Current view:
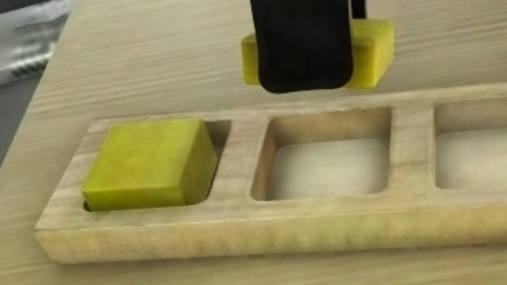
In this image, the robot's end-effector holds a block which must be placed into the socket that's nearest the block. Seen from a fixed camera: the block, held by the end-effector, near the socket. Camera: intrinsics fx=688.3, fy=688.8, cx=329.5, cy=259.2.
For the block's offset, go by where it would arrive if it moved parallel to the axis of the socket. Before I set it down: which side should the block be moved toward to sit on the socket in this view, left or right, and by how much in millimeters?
Left, 4 millimeters

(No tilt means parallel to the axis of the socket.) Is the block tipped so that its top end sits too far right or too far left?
right

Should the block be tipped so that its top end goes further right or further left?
left

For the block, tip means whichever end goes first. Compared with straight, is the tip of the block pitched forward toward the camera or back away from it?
The tip is pitched forward toward the camera.

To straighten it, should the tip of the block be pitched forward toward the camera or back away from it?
The tip should be pitched back away from the camera.

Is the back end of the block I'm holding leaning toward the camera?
No.

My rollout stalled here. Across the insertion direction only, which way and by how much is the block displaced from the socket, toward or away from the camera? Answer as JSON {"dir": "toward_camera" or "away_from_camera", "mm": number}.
{"dir": "toward_camera", "mm": 6}

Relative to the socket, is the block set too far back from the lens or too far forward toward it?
Too far forward toward the lens, 6 mm.
